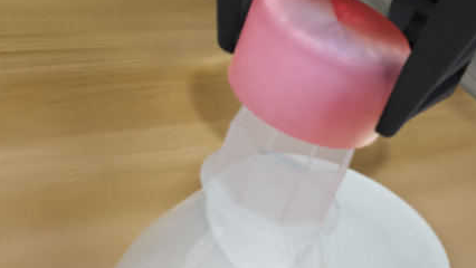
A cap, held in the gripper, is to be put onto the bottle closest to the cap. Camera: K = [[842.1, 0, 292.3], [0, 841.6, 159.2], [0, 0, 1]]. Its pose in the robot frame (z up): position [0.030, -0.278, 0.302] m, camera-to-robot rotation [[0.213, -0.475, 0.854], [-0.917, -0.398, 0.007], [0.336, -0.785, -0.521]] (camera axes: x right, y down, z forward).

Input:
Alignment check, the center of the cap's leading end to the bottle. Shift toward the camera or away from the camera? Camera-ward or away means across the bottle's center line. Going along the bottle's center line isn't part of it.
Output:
away
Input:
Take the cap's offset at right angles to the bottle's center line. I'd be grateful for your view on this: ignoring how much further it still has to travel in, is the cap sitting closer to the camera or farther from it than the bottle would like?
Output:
closer
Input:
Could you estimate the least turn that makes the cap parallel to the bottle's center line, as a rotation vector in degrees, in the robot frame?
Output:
[-1, 0, 0]
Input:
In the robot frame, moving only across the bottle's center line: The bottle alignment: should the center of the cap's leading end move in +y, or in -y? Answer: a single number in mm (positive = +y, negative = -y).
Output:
-0.7
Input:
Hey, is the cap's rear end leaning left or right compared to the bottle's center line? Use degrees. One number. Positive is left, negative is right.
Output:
-1
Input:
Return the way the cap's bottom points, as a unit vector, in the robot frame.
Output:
[0.00, 0.02, -1.00]
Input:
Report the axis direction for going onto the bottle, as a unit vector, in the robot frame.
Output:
[0.00, 0.00, -1.00]
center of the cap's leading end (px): (305, 97)
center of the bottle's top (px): (293, 135)
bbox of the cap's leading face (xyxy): [227, 51, 380, 149]
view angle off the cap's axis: 63°
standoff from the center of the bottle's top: 11.7 mm
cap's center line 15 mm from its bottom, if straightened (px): (333, 30)
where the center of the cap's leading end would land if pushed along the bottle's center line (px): (285, 144)
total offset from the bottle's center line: 4.7 mm
